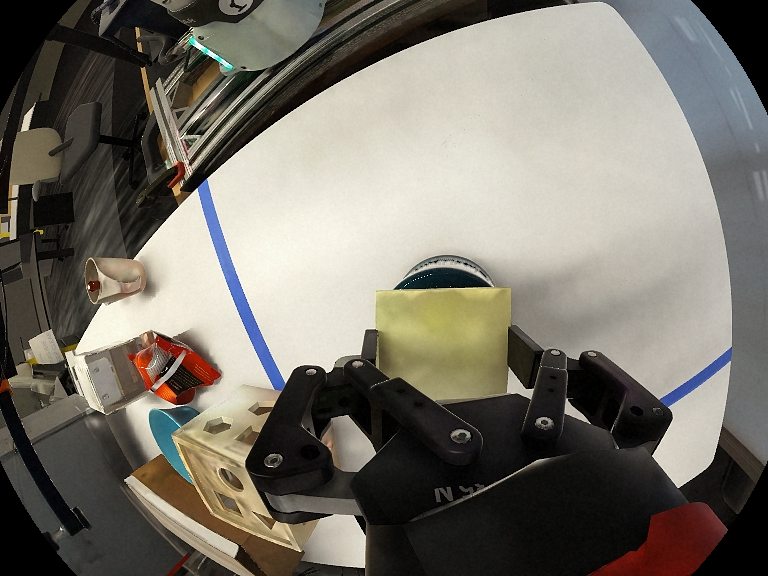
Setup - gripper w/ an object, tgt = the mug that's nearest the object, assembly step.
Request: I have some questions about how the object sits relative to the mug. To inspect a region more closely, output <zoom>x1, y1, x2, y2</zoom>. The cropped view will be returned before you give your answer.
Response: <zoom>320, 220, 570, 470</zoom>
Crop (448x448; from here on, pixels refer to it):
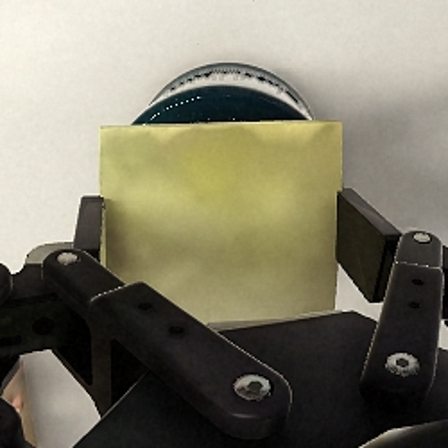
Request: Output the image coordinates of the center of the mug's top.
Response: (220, 213)
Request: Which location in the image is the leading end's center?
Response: (216, 241)
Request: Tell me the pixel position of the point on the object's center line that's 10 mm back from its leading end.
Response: (222, 248)
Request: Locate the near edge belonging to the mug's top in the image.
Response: (235, 90)
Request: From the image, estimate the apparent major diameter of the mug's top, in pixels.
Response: 239
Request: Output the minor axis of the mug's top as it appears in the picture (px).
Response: 227
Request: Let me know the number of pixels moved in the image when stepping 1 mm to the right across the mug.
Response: 2.6
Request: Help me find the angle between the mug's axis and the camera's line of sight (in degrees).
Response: 20
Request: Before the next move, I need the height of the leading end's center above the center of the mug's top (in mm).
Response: 28.6
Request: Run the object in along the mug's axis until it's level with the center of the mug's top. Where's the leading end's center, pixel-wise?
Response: (221, 212)
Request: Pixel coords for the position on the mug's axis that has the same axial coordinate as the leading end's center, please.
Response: (216, 242)
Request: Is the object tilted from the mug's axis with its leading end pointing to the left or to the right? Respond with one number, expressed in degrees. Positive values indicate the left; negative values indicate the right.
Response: 11
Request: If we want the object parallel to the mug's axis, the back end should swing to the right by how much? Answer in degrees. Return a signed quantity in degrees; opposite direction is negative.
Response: -11
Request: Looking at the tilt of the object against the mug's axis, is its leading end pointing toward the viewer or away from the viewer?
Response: Away
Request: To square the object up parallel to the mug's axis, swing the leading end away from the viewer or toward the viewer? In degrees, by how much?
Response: 12 degrees toward
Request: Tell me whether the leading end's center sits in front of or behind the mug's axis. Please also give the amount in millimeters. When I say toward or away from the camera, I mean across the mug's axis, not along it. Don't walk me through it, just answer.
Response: 0.2 mm in front
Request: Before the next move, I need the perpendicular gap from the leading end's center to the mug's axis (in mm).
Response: 0.3
